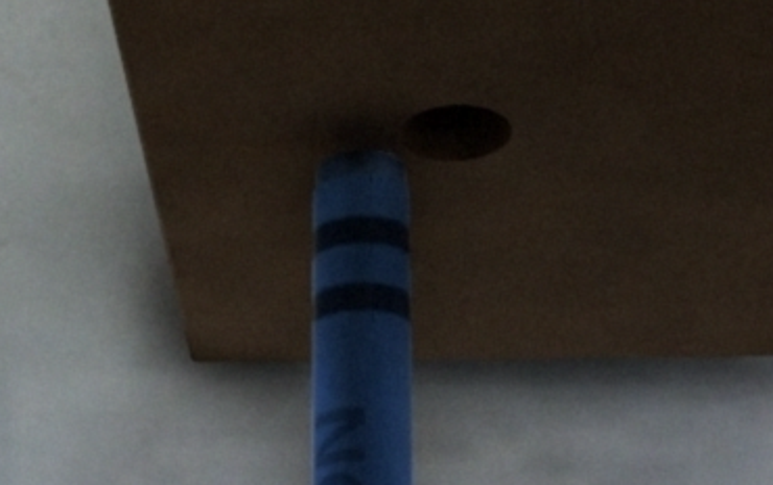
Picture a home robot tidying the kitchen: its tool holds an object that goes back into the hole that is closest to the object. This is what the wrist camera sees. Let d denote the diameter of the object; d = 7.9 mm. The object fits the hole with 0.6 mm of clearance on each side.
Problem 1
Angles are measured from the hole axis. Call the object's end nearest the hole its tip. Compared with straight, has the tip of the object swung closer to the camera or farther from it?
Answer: closer
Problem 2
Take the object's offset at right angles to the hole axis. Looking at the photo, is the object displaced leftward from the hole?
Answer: Yes
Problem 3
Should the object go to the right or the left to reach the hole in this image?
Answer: The right
